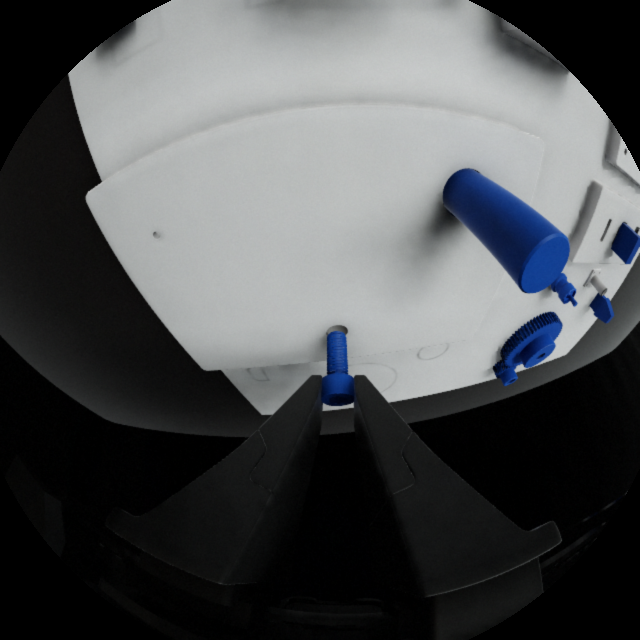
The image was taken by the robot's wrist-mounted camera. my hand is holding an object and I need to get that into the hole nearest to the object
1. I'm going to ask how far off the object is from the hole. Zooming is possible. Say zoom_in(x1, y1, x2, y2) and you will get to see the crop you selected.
zoom_in(280, 310, 380, 410)
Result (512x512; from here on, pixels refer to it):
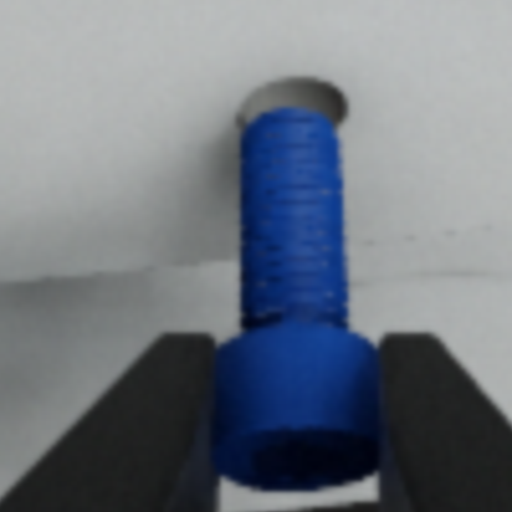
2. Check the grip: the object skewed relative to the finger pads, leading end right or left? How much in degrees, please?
2 degrees left
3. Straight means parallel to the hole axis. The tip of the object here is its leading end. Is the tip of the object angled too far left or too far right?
Too far right
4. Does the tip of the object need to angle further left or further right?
Further left
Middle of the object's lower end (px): (289, 138)
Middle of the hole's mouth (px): (292, 114)
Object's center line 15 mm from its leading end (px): (294, 298)
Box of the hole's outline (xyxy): [238, 80, 346, 146]
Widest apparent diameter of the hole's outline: 108 px
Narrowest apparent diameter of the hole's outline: 66 px
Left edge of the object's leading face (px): (239, 141)
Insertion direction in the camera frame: [-0.06, -0.75, 0.66]
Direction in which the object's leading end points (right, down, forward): [0.02, -0.76, 0.65]
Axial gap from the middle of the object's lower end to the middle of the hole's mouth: 2 mm
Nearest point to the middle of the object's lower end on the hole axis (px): (295, 137)
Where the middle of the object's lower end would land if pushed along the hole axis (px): (286, 115)
